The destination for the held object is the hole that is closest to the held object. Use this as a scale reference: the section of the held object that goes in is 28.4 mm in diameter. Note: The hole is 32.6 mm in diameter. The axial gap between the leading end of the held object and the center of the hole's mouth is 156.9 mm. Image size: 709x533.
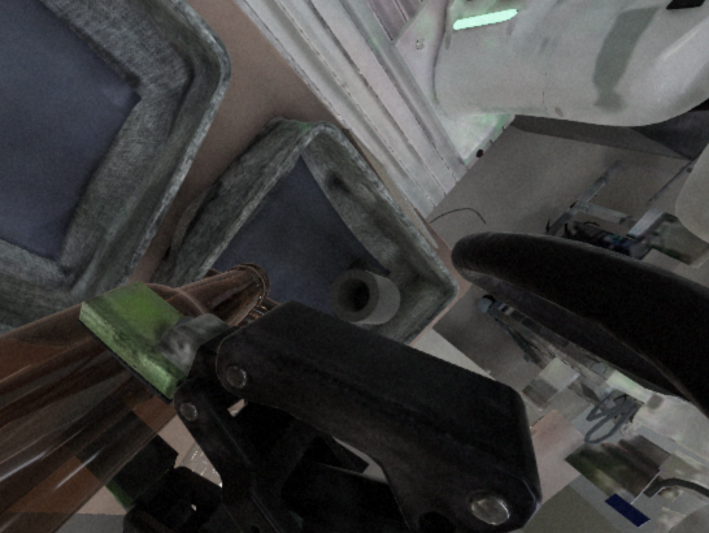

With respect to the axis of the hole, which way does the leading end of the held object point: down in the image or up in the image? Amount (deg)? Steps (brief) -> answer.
Leading end at (251, 282)
50 mm back along its center line: (207, 311)
If it were straight, that would be at (186, 270)
The difference has a component of 35.5 px down in the image
At about 2.02 px/mm, that's 35.5 / 2.02 = 17.6 mm
Its rear end leans asin(17.6 / 50) = 21° that way, so its leading end points up in the image
So: Up, 21°
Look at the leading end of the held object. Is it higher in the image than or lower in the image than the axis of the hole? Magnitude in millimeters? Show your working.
Leading end at (251, 282), hole at (353, 295)
Gap along the axis ≈ 156.9 mm
Pushed straight in, it lands at (360, 303)
Its miss has a component of 6.3 px down in the image
Scale that way ≈ 1.05 px/mm
Offset = 6.3 / 1.05 = 6.0 mm
So: Lower, 6.0 mm
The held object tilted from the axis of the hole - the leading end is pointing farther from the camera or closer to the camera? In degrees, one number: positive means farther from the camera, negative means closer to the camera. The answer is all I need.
19
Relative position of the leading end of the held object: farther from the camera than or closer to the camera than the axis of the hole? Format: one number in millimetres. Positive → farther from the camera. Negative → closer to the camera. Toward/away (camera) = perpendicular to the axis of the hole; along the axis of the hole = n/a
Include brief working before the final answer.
Leading end at (251, 282), hole at (353, 295)
Gap along the axis ≈ 156.9 mm
Pushed straight in, it lands at (360, 303)
Its miss has a component of 8.7 px closer to the camera
Scale that way ≈ 0.98 px/mm
Offset = 8.7 / 0.98 = 8.9 mm
So: -8.9
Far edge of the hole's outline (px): (338, 292)
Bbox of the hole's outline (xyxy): [337, 278, 369, 312]
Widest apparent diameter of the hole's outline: 34 px
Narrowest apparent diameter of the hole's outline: 31 px
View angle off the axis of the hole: 26°
